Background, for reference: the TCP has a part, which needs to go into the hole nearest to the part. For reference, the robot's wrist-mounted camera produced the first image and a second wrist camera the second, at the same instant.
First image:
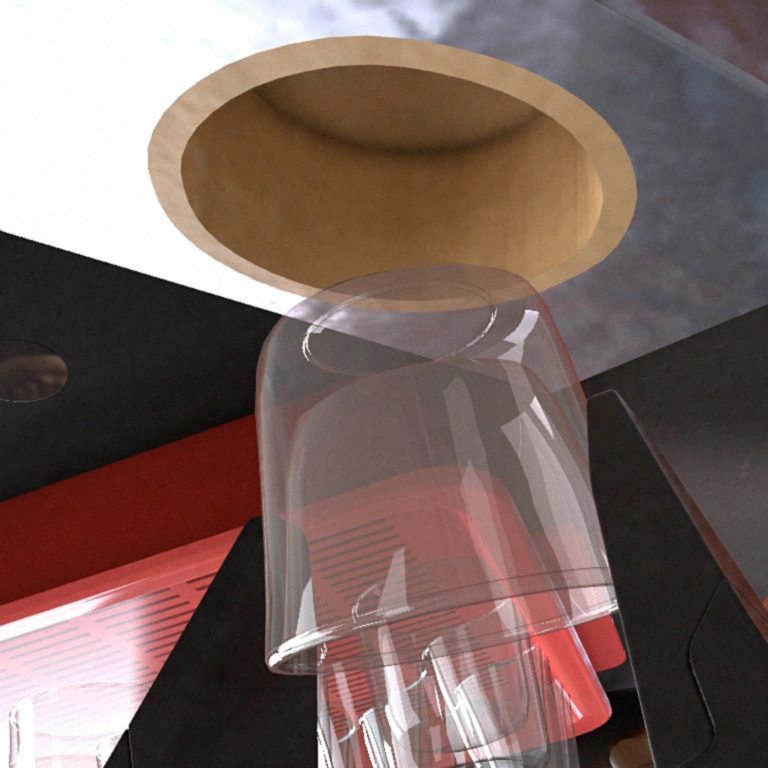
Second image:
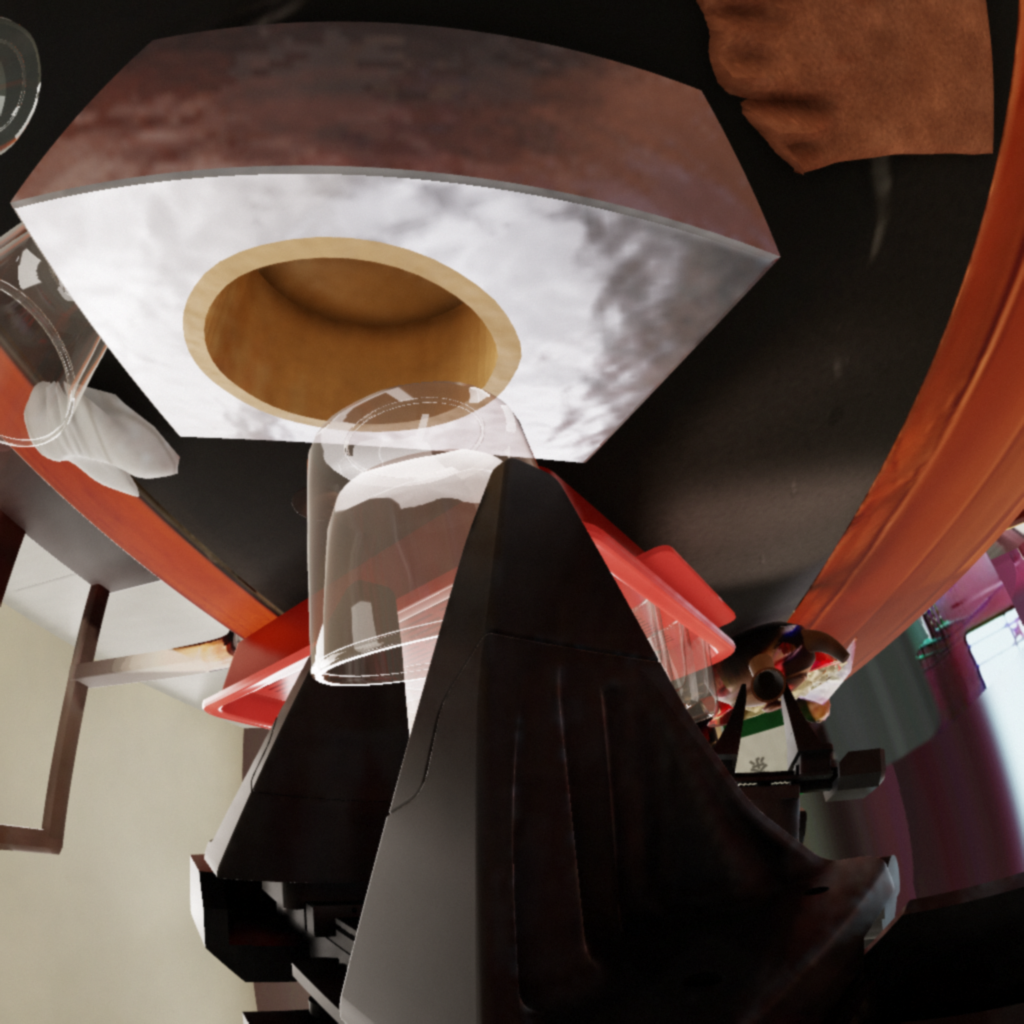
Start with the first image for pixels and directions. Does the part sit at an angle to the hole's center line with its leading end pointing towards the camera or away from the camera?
Away
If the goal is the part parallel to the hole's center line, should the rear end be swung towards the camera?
No
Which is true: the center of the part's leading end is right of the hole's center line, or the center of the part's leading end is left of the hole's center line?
Right
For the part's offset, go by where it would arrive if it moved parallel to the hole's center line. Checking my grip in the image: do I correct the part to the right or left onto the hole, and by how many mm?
Left, 3.2 mm
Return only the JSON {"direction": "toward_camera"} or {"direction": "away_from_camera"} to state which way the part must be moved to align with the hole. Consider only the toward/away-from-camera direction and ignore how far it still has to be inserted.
{"direction": "toward_camera"}
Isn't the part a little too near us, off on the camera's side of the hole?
No
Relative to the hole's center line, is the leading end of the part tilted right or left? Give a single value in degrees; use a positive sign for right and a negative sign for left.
-14
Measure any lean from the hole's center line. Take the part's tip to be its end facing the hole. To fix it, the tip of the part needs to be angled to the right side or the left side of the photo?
It needs to be angled to the right side.
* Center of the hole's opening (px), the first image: [390, 208]
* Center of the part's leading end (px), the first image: [403, 327]
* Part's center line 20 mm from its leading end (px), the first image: [426, 446]
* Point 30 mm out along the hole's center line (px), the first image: [372, 420]
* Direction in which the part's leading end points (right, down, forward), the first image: [-0.17, -0.91, 0.38]
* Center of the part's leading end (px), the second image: [417, 438]
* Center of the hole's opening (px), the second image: [347, 360]
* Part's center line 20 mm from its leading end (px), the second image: [431, 522]
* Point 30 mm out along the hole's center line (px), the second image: [326, 516]
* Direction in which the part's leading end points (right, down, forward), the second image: [-0.22, -0.90, 0.37]
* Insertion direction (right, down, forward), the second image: [0.00, -0.96, 0.28]
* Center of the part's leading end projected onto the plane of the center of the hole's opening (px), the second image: [419, 414]
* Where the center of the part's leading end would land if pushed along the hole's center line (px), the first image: [405, 294]
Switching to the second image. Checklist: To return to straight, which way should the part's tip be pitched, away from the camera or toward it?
The tip should be pitched 9° toward the camera.
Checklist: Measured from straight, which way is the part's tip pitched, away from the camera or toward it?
The tip is pitched 9° away from the camera.
